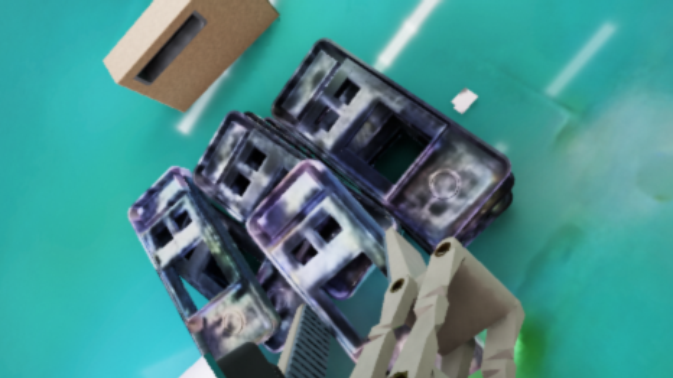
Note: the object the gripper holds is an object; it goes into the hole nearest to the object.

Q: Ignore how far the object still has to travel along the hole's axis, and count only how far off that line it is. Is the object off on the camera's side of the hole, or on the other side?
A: the camera's side

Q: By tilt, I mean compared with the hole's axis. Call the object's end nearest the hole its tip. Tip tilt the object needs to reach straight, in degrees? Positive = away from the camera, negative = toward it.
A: +5°

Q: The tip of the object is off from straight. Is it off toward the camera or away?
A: toward

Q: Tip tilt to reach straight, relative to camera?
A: 5° away from the camera.

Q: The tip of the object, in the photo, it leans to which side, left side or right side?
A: left
